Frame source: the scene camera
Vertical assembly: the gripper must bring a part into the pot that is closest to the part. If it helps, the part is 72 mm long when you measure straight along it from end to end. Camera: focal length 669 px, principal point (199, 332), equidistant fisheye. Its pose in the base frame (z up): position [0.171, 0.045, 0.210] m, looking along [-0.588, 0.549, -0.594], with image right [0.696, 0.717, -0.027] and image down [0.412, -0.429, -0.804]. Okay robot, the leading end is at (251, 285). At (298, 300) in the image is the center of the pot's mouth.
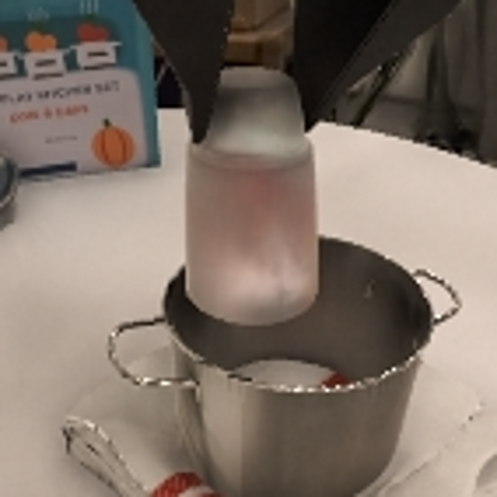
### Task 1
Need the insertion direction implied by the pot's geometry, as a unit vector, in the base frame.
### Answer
[0.00, 0.00, -1.00]
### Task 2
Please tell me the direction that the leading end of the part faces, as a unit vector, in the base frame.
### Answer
[-0.03, 0.02, -1.00]
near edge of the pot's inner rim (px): (299, 386)
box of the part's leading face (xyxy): [185, 251, 317, 326]
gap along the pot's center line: 5.8 mm
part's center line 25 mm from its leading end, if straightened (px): (252, 220)
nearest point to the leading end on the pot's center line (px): (299, 286)
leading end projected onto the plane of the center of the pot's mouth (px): (251, 299)
